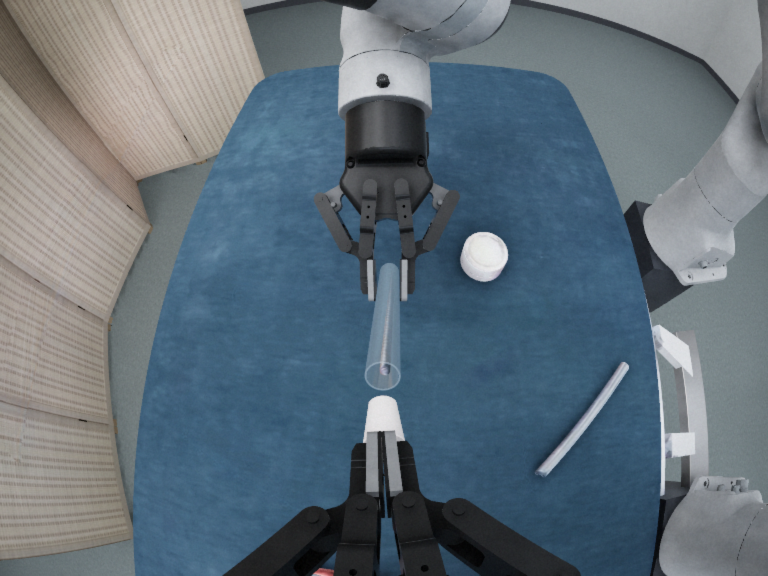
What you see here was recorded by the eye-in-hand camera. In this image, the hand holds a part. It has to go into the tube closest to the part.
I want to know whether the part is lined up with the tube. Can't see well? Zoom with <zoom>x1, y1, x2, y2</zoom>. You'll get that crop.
<zoom>330, 350, 430, 450</zoom>
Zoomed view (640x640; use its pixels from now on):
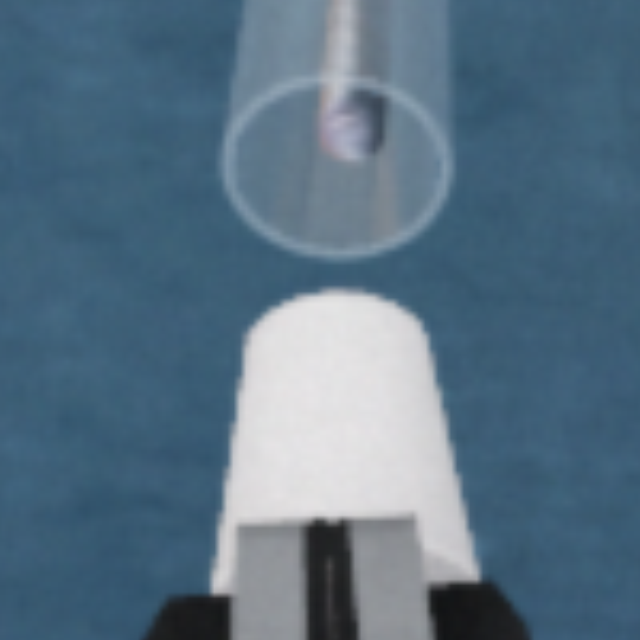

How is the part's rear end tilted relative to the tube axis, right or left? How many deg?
Right, 4 deg

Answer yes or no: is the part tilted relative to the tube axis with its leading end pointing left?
Yes

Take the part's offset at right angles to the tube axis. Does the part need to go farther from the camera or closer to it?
Closer to the camera, by 4.0 mm.

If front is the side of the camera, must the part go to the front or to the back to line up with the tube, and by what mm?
To the front, 4.0 mm.

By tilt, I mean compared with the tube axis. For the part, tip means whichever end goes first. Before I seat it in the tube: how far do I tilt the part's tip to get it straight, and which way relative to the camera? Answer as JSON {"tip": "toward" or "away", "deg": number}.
{"tip": "away", "deg": 14}

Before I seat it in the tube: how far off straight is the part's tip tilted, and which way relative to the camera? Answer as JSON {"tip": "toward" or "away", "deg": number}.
{"tip": "toward", "deg": 14}
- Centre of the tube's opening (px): (336, 171)
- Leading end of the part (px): (336, 340)
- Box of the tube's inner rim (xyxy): [235, 87, 437, 252]
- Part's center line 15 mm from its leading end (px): (342, 488)
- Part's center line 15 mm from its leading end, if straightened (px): (330, 459)
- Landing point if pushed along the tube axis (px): (343, 207)
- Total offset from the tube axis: 4.1 mm
